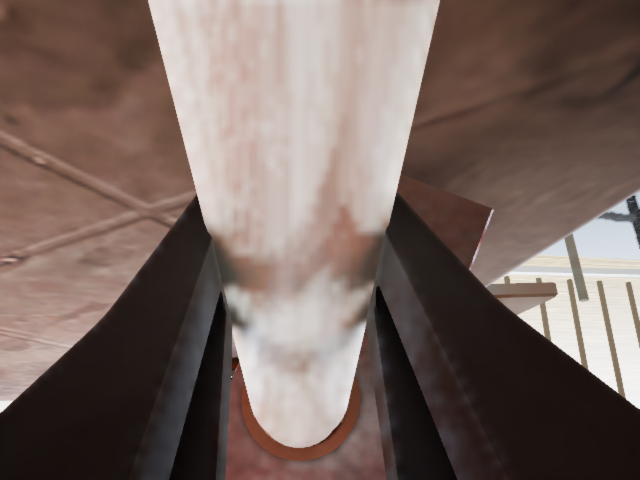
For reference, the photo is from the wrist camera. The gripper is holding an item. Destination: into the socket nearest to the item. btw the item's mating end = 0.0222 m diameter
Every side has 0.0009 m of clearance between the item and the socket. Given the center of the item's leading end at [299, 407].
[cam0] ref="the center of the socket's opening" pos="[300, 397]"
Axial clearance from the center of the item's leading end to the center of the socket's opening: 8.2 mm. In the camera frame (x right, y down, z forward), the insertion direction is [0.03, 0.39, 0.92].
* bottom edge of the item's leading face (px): [299, 449]
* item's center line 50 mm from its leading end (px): [298, 314]
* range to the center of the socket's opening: 15.7 cm
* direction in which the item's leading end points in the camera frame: [-0.03, 0.55, 0.84]
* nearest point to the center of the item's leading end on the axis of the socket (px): [298, 392]
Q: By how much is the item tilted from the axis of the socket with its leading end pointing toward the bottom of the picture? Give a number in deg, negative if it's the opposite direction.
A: 10.2
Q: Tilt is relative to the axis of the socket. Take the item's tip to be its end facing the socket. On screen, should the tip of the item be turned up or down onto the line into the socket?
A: up
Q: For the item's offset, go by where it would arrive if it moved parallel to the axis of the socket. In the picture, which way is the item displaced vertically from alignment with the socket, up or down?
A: Down
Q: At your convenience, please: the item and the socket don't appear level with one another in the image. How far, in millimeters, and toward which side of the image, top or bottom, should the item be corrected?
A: Toward the top, 4 mm
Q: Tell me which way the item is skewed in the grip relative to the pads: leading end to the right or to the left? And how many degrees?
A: 0.0 deg
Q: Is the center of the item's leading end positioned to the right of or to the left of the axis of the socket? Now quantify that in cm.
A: 0.0 cm
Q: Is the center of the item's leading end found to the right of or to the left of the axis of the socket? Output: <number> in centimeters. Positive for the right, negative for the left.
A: 0.0
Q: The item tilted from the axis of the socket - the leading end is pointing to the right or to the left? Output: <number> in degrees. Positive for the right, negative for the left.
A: -3.3
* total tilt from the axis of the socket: 10.8 deg
